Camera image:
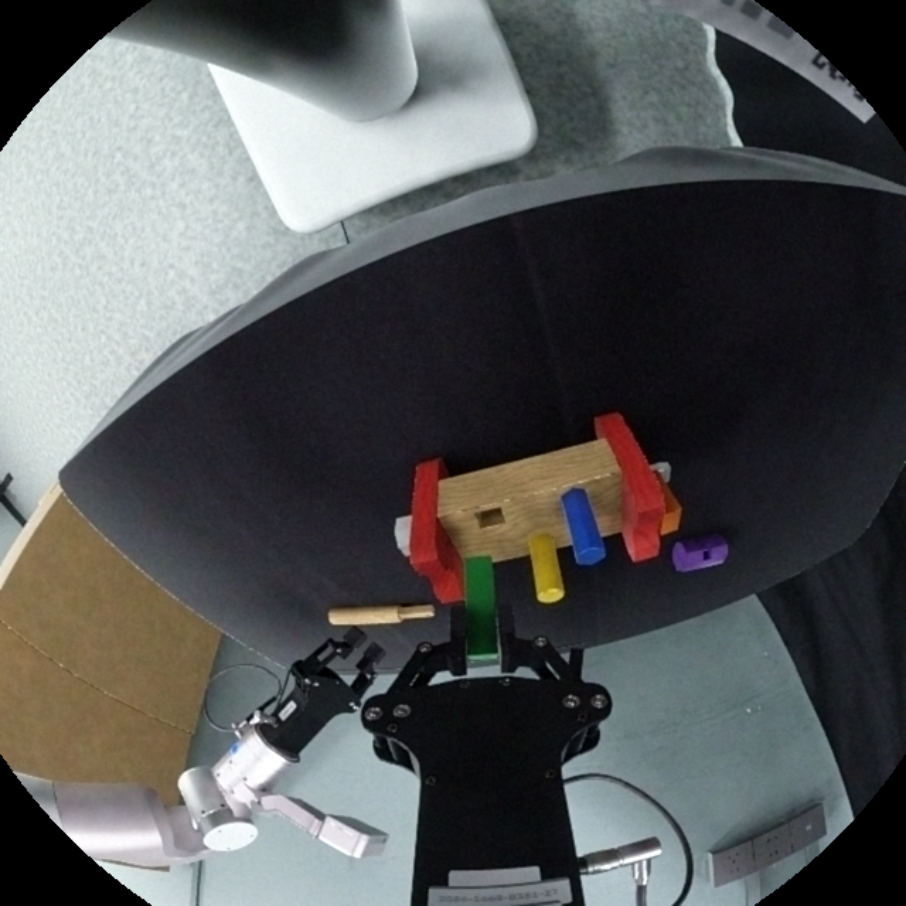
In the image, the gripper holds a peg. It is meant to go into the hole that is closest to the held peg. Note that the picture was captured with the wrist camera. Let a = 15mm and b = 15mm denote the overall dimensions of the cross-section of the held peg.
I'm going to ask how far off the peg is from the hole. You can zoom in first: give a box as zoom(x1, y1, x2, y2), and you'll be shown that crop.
zoom(370, 480, 590, 700)
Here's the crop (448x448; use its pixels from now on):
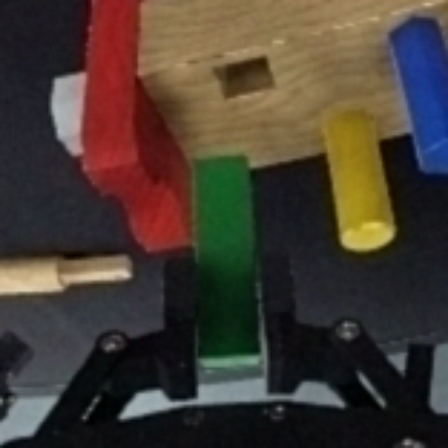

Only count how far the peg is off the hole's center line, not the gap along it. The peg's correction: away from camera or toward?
Toward the camera.

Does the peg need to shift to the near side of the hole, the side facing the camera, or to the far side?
near

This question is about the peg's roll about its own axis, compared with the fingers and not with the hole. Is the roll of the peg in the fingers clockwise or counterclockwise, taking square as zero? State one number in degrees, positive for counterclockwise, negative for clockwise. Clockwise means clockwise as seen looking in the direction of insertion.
2.4

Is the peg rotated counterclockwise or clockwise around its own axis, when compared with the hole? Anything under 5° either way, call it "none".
Clockwise

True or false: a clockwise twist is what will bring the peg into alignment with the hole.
False

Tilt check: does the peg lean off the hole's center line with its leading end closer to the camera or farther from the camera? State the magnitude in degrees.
Closer, 11.1°

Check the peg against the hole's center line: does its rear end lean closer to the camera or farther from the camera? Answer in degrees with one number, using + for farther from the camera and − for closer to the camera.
11.1

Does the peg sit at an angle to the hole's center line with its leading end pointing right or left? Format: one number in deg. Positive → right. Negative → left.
-0.1

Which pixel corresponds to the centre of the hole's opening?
x=246, y=78

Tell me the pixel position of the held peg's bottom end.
x=220, y=165

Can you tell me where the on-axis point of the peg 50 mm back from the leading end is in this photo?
x=230, y=347

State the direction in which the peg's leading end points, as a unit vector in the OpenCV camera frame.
[-0.02, -0.78, 0.63]

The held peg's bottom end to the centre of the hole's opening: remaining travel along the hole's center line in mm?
25.2 mm

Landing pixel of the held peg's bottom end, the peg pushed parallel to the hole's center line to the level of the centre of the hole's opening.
x=217, y=93

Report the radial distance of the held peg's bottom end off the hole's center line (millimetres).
10.4 mm
